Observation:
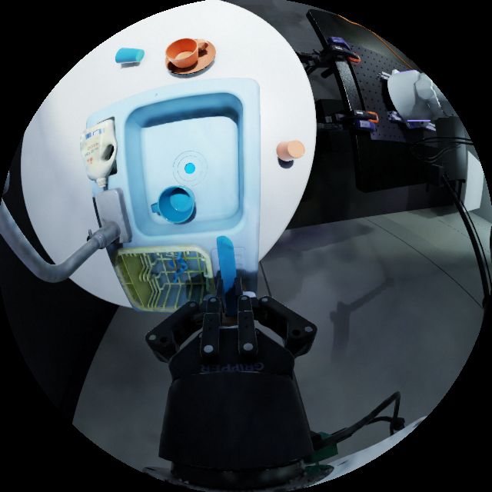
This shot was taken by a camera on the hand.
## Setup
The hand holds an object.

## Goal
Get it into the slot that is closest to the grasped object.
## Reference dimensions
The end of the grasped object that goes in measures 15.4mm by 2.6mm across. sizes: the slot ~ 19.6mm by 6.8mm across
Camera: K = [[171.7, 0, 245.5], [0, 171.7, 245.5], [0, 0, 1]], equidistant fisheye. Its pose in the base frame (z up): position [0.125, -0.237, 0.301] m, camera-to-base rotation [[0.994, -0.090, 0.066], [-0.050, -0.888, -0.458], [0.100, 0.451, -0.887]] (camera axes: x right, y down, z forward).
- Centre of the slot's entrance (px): [232, 314]
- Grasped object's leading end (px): [232, 315]
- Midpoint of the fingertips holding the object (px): [229, 284]
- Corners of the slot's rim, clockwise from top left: [225, 313], [239, 312], [240, 315], [225, 317]
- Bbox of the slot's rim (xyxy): [225, 312, 240, 317]
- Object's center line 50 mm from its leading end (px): [228, 282]
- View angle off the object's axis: 50 deg
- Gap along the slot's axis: 2.8 mm
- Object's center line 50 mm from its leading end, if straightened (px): [228, 286]
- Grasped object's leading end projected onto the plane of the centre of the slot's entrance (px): [232, 316]
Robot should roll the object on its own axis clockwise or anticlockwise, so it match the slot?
clockwise
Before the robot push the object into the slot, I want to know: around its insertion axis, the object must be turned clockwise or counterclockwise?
Clockwise
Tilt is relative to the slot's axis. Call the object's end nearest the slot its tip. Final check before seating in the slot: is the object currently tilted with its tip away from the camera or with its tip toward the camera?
It is tilted with its tip 9° toward the camera.
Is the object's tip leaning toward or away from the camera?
It's leaning toward the camera.
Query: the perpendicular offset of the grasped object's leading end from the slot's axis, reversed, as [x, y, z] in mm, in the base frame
[-0.4, 0.0, -4.0]
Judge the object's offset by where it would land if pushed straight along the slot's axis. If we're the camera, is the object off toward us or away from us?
toward us
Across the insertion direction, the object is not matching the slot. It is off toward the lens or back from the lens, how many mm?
Toward the lens, 4.0 mm.
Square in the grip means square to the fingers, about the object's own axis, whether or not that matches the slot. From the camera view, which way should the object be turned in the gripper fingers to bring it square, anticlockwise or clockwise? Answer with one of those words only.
clockwise
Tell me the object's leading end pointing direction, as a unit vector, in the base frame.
[0.00, -0.99, 0.16]
